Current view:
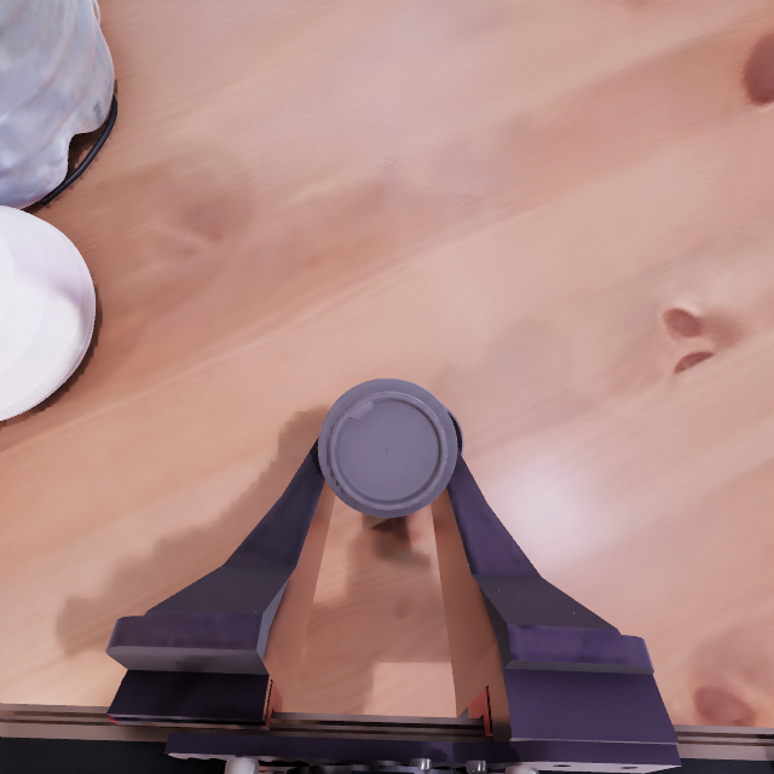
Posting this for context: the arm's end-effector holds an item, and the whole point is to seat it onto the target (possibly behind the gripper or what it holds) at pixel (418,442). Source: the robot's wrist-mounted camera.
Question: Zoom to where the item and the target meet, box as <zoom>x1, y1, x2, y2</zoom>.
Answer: <zoom>260, 370, 510, 620</zoom>
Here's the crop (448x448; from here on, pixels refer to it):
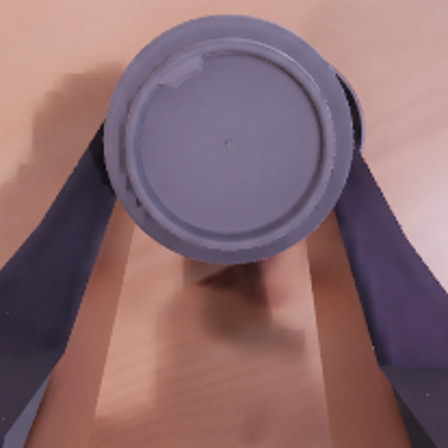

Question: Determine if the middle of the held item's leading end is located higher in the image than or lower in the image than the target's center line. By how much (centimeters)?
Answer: Lower, 0.43 cm

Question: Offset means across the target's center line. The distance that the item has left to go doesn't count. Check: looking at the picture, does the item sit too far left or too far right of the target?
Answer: Too far left

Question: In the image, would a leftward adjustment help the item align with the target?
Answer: No

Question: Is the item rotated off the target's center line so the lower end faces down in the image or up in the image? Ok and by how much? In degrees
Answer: Up, 13°

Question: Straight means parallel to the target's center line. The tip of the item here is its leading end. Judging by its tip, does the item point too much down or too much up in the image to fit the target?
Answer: up
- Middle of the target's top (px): [283, 129]
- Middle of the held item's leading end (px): [228, 137]
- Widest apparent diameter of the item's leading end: 248 px
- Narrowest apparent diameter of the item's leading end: 244 px
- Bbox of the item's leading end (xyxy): [105, 14, 350, 259]
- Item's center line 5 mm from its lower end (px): [229, 142]
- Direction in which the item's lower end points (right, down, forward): [-0.03, -0.03, 1.00]

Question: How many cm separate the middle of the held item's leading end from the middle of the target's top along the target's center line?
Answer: Hard to tell when looking along the axis: roughly 2.00 to 3.90 cm. A side view would help.
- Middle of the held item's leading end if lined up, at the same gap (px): [298, 108]
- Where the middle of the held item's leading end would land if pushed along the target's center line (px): [227, 153]
